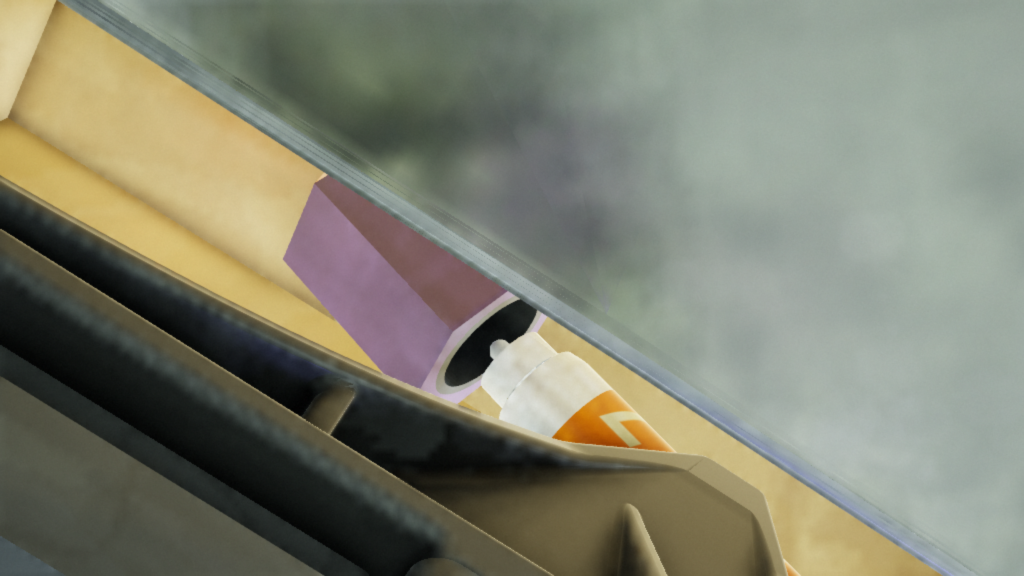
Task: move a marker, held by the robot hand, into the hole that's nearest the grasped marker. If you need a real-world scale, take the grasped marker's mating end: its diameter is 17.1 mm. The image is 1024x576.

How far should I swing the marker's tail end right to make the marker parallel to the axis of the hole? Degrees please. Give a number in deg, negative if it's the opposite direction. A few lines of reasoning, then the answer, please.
Leading end at (493, 343)
20 mm back along its center line: (577, 429)
If it were straight, that would be at (575, 430)
The difference has a component of 1.6 px right
At about 6.35 px/mm, that's 1.6 / 6.35 = 0.3 mm
Its tail end leans asin(0.3 / 20) = 1° that way, so its leading end points left
Answer: -1
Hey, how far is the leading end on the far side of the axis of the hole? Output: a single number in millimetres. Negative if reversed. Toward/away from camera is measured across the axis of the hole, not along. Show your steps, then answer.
Leading end at (493, 343), hole at (491, 342)
Gap along the axis ≈ 2.0 mm
Pushed straight in, it lands at (485, 334)
Its miss has a component of 10.1 px toward the camera
Scale that way ≈ 1.93 px/mm
Offset = 10.1 / 1.93 = 5.2 mm
Answer: -5.2
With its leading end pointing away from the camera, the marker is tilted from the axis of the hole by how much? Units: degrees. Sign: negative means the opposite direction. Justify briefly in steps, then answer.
If it were straight, the marker would be seen about 72° from end-on
It's seen about 71° from end-on
Its tail end leans 72 - 71 = 1° toward the camera, so its leading end points away from the camera
Answer: 1
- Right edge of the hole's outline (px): (536, 300)
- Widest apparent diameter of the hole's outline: 123 px
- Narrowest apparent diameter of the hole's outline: 39 px
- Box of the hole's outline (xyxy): [444, 297, 537, 386]
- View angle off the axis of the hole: 71°
